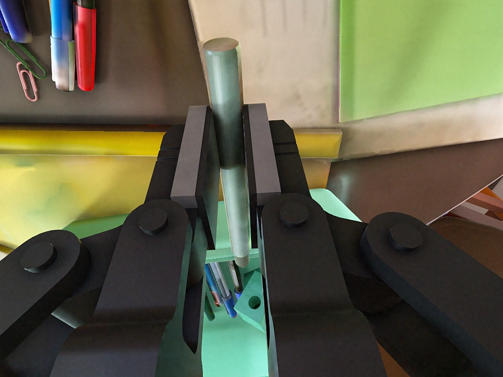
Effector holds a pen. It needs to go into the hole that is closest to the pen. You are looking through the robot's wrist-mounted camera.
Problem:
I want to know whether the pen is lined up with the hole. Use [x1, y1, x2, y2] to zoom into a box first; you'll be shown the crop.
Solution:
[220, 190, 360, 330]
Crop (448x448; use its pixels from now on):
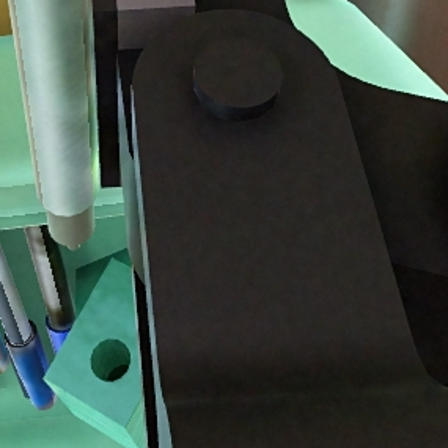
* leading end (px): [73, 246]
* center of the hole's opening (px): [110, 359]
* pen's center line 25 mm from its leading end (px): [65, 167]
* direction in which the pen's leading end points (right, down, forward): [0.02, 0.68, 0.73]
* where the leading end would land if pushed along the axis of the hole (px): [133, 368]
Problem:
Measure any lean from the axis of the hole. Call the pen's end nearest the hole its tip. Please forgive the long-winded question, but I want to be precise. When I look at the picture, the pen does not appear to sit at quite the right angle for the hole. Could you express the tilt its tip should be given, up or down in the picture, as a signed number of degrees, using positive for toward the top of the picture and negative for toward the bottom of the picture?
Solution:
+7°
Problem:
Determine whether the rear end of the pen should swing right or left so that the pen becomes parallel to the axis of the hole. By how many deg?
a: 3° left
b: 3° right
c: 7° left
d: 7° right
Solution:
c
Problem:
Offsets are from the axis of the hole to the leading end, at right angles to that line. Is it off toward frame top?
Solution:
No
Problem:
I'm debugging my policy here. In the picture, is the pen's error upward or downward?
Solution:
Downward
